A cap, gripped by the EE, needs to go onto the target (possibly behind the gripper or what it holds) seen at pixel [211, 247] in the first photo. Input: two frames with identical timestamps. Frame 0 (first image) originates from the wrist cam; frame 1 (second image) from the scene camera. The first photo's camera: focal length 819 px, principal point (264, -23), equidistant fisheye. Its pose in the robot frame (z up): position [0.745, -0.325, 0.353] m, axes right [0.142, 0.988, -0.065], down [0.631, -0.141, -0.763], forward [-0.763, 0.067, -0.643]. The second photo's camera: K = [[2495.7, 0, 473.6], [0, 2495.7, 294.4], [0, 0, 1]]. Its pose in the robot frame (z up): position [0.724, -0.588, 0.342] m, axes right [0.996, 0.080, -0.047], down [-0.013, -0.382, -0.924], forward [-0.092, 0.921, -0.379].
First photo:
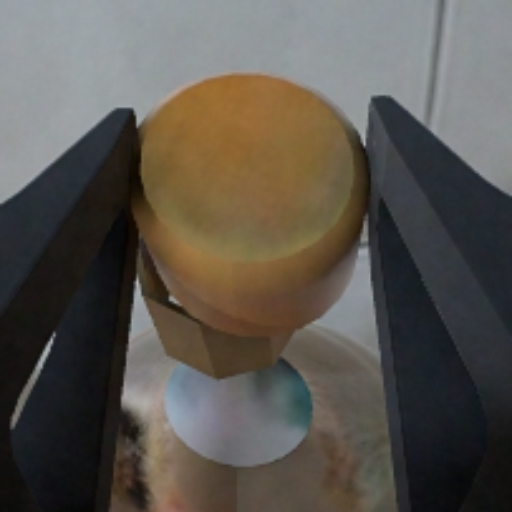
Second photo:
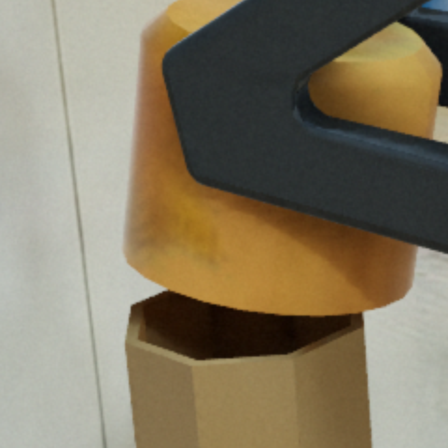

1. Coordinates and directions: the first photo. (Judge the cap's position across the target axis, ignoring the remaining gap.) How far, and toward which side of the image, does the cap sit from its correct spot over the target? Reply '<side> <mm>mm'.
right 7mm

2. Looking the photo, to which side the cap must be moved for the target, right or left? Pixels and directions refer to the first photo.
Left

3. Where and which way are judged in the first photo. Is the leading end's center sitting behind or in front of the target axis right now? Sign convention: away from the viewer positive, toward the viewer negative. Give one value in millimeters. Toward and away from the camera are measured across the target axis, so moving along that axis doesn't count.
-2

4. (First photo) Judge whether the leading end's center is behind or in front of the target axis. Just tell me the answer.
In front

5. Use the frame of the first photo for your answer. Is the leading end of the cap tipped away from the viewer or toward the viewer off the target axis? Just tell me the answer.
Away

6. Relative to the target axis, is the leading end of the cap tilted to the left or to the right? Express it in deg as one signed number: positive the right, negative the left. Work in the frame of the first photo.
-3.3

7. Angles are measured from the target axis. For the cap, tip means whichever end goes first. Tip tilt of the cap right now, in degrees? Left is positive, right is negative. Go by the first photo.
+3.3°

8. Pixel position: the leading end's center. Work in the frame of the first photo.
(255, 239)

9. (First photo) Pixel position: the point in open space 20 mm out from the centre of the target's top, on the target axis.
(196, 179)

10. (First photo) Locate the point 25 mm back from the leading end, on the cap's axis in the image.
(258, 174)

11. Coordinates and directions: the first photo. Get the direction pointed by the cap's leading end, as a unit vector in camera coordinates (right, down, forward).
[-0.03, 0.64, 0.77]

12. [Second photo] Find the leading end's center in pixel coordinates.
(268, 262)

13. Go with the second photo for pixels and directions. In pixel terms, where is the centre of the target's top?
(245, 315)

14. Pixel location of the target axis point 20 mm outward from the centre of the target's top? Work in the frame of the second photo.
(230, 148)

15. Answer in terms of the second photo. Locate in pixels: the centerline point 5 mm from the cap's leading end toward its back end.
(273, 222)

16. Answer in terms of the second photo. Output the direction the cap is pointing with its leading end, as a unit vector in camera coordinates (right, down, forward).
[-0.15, 0.93, 0.33]

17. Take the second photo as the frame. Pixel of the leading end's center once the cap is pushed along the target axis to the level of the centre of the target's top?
(270, 290)

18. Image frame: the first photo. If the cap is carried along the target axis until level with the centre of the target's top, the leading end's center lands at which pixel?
(256, 250)

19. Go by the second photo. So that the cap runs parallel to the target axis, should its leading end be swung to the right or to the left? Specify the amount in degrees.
Right, 11.5 degrees

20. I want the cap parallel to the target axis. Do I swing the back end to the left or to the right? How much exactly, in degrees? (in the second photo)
Left, 11.5 degrees

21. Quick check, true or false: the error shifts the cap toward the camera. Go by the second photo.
False

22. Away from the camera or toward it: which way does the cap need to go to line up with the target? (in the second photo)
toward
